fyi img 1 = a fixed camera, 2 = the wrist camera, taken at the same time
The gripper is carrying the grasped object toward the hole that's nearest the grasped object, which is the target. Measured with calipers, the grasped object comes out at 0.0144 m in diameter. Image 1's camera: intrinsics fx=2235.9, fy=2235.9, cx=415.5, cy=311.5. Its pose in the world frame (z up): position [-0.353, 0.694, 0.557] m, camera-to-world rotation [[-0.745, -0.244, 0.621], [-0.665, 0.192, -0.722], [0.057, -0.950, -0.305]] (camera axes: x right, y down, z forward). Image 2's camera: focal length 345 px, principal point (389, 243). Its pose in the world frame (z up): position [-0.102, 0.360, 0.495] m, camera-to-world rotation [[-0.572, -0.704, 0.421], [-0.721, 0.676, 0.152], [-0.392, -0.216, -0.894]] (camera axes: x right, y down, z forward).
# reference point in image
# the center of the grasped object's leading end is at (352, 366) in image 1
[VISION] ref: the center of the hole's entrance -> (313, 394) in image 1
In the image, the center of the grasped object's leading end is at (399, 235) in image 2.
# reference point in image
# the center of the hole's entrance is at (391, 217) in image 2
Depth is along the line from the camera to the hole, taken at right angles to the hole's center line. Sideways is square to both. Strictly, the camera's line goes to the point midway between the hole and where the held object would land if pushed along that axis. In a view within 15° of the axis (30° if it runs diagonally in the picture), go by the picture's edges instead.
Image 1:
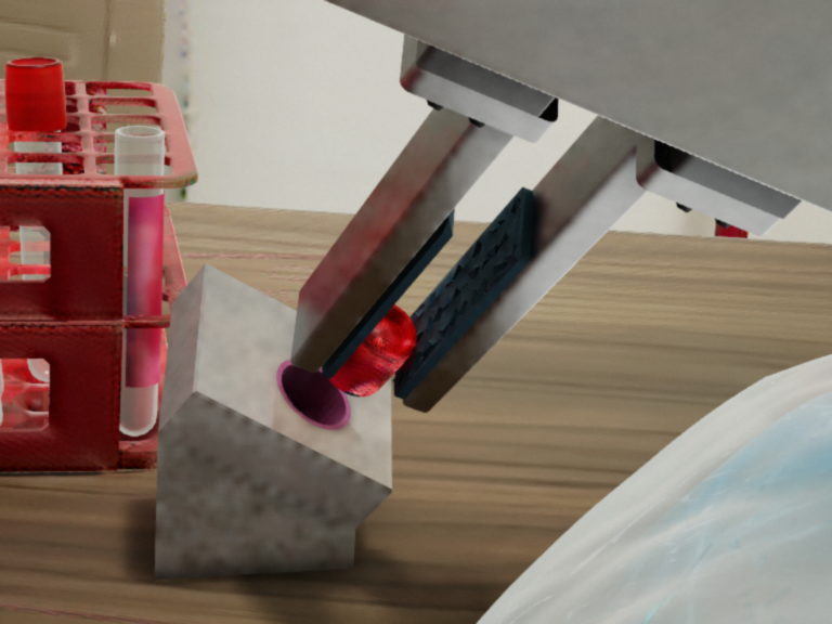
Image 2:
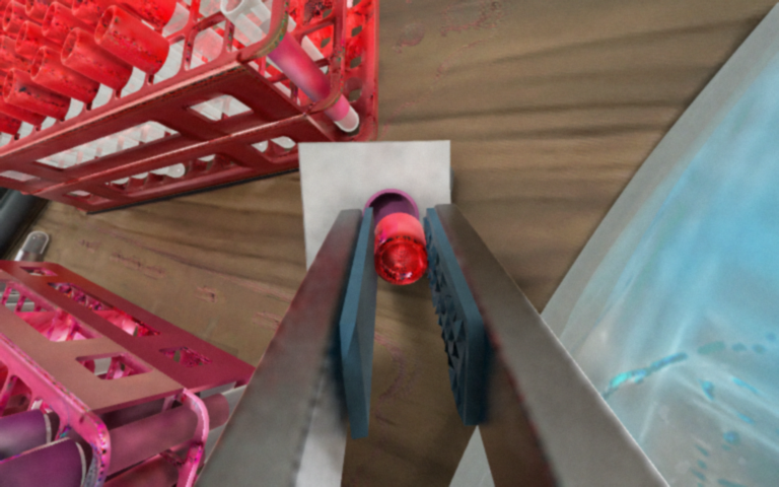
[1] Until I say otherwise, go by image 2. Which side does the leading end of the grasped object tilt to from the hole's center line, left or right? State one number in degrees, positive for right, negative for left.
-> 7
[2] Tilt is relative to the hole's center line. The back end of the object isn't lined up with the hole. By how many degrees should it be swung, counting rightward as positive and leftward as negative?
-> +7°
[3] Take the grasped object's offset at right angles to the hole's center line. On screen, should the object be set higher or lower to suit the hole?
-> higher
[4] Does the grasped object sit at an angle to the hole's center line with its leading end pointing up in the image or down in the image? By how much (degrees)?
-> 16° up
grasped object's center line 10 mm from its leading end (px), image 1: (373, 343)
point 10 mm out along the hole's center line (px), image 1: (340, 364)
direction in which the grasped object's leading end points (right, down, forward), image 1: [-0.45, 0.48, 0.75]
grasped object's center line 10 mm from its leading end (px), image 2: (400, 251)
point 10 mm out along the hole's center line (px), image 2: (395, 220)
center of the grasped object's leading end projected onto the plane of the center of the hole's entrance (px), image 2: (392, 229)
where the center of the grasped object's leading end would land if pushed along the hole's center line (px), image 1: (314, 407)
